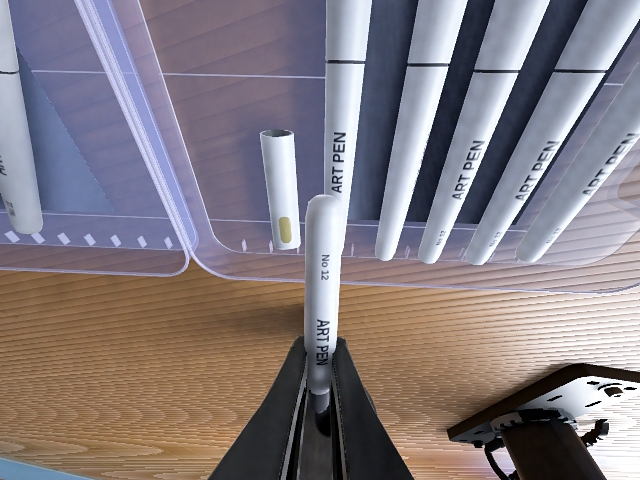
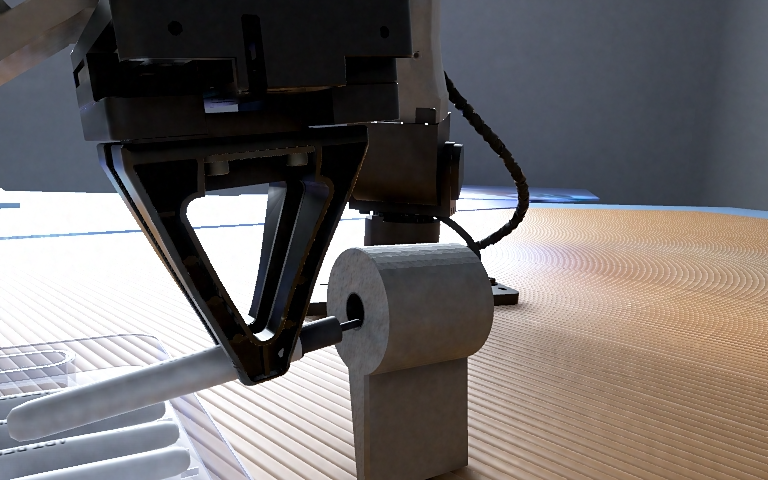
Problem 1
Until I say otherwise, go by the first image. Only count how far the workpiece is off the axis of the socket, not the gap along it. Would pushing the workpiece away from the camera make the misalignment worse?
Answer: Yes
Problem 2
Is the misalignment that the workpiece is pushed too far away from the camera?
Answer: Yes
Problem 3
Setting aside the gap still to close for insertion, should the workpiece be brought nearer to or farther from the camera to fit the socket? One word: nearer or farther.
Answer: nearer
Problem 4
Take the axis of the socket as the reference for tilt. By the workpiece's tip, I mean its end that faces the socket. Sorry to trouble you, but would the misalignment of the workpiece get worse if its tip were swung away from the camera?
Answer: No
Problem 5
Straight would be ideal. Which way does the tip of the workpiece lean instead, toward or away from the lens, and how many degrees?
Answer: Toward the lens, 9°
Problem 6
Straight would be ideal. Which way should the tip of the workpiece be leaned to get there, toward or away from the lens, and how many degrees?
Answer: Away from the lens, 9°
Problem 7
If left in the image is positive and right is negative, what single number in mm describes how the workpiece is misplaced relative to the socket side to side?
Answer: +5.3 mm
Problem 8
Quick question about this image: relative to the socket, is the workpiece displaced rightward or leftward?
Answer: It's displaced leftward.
